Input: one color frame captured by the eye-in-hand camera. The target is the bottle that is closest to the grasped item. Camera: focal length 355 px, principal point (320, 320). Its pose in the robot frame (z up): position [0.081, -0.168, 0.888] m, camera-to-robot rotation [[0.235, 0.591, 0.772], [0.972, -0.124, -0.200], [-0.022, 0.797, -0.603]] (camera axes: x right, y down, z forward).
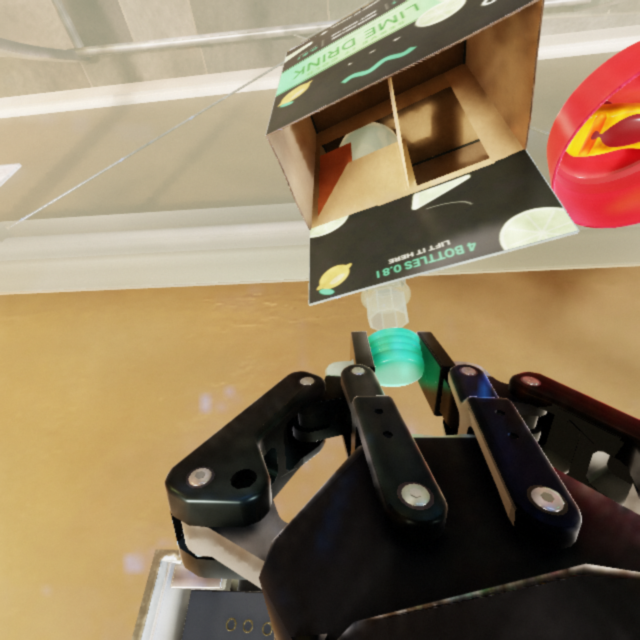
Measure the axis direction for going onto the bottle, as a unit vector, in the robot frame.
[0.00, 0.00, -1.00]

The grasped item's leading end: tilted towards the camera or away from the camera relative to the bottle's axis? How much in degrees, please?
0°

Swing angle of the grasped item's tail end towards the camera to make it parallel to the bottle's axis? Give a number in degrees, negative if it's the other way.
0

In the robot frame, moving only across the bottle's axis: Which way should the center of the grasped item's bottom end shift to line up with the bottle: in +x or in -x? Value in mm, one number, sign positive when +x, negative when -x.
+1.5

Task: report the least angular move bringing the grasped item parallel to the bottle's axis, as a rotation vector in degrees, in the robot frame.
[1, 0, 0]

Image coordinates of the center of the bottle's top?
(388, 320)

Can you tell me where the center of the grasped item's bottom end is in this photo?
(391, 342)

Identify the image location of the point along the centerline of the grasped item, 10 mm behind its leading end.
(394, 361)

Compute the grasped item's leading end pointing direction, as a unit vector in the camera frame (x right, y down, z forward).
[0.00, -0.79, 0.61]

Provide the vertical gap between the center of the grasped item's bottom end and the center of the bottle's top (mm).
14.2

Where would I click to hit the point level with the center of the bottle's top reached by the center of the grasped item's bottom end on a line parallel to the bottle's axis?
(388, 318)

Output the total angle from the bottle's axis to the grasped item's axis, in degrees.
1
